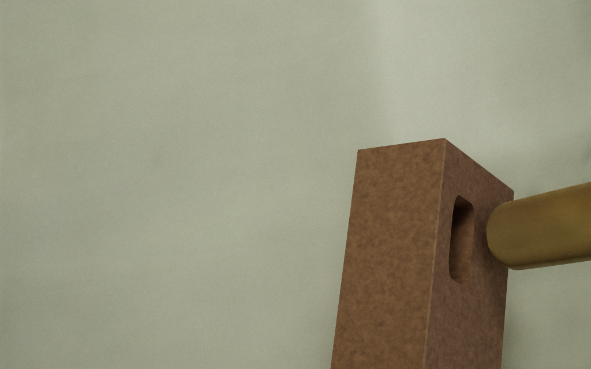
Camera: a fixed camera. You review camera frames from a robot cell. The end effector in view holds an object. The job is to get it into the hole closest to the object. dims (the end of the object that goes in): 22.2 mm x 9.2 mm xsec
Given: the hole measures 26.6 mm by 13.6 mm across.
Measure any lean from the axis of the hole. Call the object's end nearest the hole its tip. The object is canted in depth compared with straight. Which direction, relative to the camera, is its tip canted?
Toward the camera
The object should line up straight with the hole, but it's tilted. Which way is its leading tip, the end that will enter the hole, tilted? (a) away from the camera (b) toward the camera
b
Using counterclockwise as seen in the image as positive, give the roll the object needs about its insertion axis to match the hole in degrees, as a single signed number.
-8
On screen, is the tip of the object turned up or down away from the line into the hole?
down
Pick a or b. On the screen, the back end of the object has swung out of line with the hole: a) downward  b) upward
b
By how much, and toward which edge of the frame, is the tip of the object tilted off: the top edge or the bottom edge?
6° toward the bottom edge
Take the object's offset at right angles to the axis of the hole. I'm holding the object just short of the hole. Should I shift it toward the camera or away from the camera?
I should shift it toward the camera.
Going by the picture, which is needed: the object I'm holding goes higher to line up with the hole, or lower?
higher
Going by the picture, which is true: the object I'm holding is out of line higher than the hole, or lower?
lower
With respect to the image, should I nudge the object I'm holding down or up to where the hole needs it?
up
